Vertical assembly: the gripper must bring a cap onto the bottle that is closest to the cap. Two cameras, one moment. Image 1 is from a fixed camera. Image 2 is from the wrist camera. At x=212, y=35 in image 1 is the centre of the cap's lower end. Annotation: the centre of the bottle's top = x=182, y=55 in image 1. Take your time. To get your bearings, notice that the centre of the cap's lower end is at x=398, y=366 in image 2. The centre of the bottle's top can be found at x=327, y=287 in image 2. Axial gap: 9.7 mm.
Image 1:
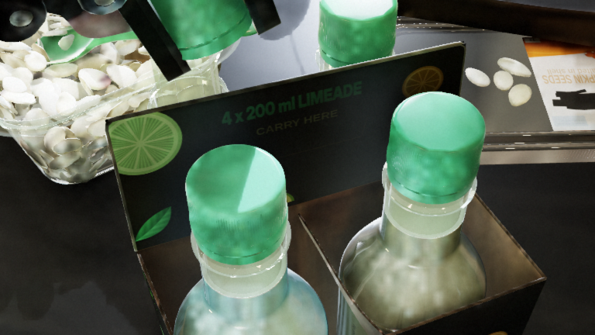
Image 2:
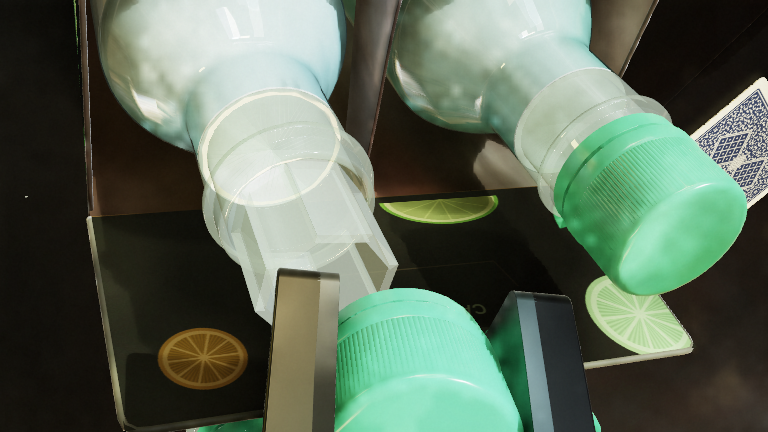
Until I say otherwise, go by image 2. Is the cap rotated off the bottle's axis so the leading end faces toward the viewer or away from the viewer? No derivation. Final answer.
Away

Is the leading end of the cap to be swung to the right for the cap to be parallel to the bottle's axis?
No

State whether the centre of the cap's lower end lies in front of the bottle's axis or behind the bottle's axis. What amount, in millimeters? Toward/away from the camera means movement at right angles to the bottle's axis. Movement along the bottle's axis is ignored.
9.6 mm behind
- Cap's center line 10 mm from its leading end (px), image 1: x=197, y=4
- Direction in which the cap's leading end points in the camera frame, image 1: [0.36, 0.75, 0.56]
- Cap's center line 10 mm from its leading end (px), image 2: x=409, y=412
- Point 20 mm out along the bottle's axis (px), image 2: x=377, y=407
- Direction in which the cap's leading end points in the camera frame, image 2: [-0.11, -0.39, 0.91]
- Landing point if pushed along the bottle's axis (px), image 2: x=375, y=314
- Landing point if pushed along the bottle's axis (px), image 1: x=216, y=62

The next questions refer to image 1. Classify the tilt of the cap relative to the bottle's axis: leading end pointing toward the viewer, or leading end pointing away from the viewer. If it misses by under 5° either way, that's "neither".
Toward

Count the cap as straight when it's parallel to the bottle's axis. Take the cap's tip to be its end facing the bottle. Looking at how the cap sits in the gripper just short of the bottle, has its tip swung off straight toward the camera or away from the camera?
Its tip has swung 13° toward the camera.
